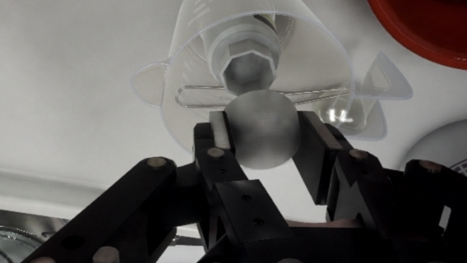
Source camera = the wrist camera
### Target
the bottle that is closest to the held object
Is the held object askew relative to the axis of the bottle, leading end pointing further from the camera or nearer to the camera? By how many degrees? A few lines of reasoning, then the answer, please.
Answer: Leading end at (258, 122)
10 mm back along its center line: (262, 137)
If it were straight, that would be at (261, 137)
The difference has a component of 0.0 px nearer to the camera
At about 1.89 px/mm, that's 0.0 / 1.89 = 0.0 mm
Its back end leans asin(0.0 / 10) = 0° that way
Answer: 0 degrees

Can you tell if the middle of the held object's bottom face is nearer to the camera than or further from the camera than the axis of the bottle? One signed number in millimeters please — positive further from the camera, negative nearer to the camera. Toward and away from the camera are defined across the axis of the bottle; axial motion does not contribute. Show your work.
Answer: Leading end at (258, 122), bottle at (247, 75)
Gap along the axis ≈ 26.3 mm
Pushed straight on, it lands at (250, 87)
Its miss has a component of 12.3 px further from the camera
Scale that way ≈ 1.8 px/mm
Offset = 12.3 / 1.8 = 6.8 mm
Answer: +6.8

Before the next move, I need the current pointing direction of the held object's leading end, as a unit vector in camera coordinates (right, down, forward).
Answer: [0.03, -0.61, 0.79]
